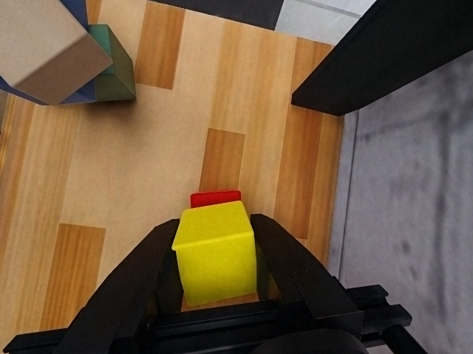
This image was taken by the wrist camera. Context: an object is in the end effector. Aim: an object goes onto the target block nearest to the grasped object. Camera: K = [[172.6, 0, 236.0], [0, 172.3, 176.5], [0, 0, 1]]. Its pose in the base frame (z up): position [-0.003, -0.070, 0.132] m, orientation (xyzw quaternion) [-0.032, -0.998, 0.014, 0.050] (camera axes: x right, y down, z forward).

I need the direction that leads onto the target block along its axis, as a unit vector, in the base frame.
[0.00, 0.00, -1.00]

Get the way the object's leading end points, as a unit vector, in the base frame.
[0.02, -0.32, -0.95]

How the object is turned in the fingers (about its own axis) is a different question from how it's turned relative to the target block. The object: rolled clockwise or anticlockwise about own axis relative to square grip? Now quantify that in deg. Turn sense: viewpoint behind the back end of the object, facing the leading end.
6° anticlockwise

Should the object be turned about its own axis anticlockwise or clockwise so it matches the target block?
clockwise

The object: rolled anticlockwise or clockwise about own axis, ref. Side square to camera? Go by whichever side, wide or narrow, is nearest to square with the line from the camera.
anticlockwise

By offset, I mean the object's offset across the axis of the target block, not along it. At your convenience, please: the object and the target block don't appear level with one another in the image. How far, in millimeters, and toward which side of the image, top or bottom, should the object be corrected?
Toward the top, 4.4 mm

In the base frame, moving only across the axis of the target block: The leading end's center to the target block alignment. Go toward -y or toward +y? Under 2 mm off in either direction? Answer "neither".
-y

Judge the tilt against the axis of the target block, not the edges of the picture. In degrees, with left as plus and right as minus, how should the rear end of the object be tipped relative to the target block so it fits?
+2°

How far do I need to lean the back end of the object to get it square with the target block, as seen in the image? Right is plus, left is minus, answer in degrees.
-2°

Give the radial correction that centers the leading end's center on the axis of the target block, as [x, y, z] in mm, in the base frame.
[-0.2, -4.4, 0.0]

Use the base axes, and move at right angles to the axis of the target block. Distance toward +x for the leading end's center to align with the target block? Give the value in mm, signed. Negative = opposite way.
-0.2

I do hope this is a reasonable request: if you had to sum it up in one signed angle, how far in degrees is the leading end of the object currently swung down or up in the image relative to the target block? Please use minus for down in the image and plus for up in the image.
+18°

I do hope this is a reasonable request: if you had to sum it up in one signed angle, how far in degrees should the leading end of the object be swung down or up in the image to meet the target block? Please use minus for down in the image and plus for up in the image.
-18°

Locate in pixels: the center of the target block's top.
[217, 217]

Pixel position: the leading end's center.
[217, 228]

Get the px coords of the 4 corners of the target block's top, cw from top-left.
[189, 194], [240, 190], [244, 240], [192, 245]

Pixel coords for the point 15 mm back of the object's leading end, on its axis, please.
[218, 247]

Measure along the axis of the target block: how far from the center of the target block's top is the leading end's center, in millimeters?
Can't tell exactly from nearly end-on: probably 3 to 14 mm. A side view would help.

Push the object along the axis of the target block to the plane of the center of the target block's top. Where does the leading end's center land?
[217, 224]
